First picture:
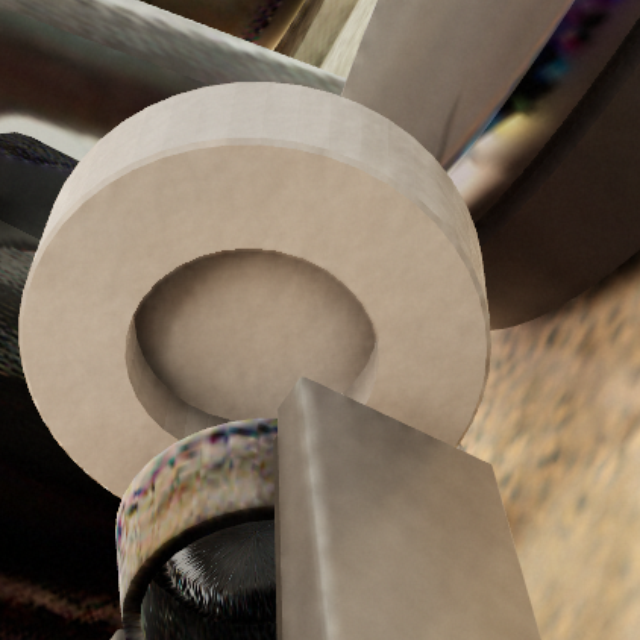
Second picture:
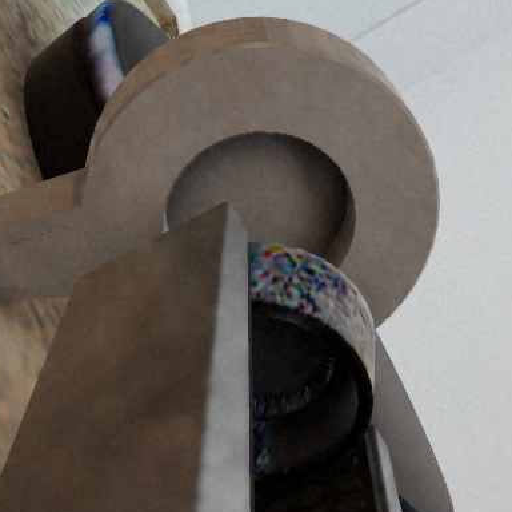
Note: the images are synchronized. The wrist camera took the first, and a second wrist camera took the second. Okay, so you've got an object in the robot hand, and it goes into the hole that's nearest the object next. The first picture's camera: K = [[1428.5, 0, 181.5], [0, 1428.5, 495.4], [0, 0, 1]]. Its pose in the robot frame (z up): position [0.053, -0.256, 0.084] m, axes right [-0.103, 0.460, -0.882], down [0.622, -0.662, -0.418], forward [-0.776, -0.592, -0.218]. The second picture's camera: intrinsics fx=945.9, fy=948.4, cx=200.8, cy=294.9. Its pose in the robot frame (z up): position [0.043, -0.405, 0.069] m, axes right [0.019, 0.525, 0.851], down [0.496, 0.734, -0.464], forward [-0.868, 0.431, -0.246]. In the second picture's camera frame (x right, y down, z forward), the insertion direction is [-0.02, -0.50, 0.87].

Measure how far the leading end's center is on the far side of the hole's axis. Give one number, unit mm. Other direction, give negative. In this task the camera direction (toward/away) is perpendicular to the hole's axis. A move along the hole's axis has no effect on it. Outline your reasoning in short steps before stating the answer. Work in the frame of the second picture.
The second picture: leading end at [263, 331], hole at [259, 224]
The first picture: leading end at [254, 516], hole at [250, 360]
Let g be the gap along the axis, d the offset away from the second picture's camera, and s the offset to the right in the second picture
s ≈ -1.8 mm
In the second picture it looks 13.9 mm out along the axis: 0.44 g + 0.9 d + 0.01 s = 13.9
In the first picture it looks 16.2 mm out along the axis: 0.55 g - 0.58 d - 0.6 s = 16.2
Solving: g = 28.9 mm, d = 1.3 mm
Final answer: +1.3
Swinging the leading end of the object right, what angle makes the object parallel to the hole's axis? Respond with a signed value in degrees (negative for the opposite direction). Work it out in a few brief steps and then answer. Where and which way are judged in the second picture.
Leading end at [263, 331]
10 mm back along its center line: [255, 381]
If it were straight, that would be at [269, 374]
The difference has a component of 15.0 px left
At about 8.12 px/mm, that's 15.0 / 8.12 = 1.8 mm
Its rear end leans asin(1.8 / 10) = 10° that way, so its leading end points right
Final answer: -10
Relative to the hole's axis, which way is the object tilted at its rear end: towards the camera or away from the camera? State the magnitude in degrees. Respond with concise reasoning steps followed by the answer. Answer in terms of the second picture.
Leading end at [263, 331]
10 mm back along its center line: [255, 381]
If it were straight, that would be at [269, 374]
The difference has a component of 5.2 px away from the camera
At about 6.69 px/mm, that's 5.2 / 6.69 = 0.8 mm
Its rear end leans asin(0.8 / 10) = 5° that way, so its leading end points towards the camera
Final answer: Away, 5°
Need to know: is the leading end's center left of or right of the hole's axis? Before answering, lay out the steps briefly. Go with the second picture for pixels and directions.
Leading end at [263, 331], hole at [259, 224]
Gap along the axis ≈ 29.0 mm
Pushed straight in, it lands at [249, 234]
Its miss has a component of 11.5 px left
Scale that way ≈ 6.33 px/mm
Offset = 11.5 / 6.33 = 1.8 mm
Final answer: Left
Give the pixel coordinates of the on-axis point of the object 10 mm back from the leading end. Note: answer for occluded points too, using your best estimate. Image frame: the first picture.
[265, 586]
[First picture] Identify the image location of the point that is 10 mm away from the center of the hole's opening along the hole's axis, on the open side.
[245, 408]
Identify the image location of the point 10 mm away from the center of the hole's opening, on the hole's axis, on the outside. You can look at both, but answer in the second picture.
[264, 253]
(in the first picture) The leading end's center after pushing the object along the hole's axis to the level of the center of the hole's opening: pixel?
[269, 364]
